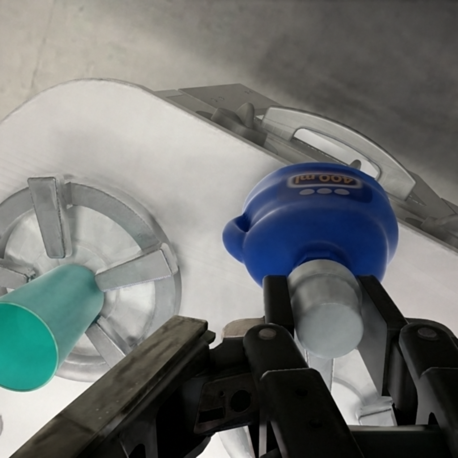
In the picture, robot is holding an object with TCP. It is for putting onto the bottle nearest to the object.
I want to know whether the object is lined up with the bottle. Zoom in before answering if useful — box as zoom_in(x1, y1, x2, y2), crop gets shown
zoom_in(260, 240, 380, 360)
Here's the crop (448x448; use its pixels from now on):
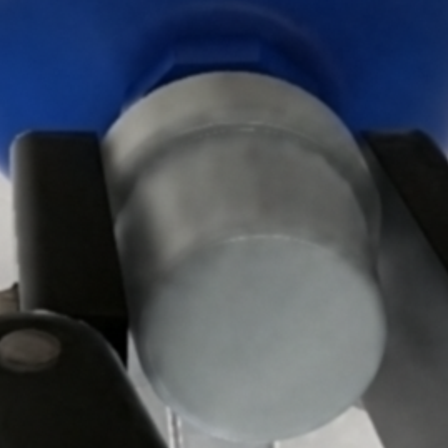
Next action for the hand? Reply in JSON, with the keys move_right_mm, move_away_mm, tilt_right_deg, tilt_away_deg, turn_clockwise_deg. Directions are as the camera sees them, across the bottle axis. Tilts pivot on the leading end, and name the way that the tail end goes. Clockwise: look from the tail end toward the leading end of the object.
{"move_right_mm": -0.2, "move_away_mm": 0.1, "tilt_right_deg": -7, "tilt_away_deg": -3, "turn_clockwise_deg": 0}
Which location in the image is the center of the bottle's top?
(222, 156)
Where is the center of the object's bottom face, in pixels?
(224, 200)
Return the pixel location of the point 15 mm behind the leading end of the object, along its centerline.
(246, 284)
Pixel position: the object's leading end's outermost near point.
(226, 69)
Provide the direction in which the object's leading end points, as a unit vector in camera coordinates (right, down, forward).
[0.05, -0.33, 0.94]
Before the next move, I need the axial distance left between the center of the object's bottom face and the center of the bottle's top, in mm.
10
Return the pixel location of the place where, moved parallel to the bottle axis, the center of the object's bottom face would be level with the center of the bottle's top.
(224, 156)
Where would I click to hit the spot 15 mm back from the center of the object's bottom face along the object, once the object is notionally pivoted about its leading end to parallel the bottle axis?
(223, 275)
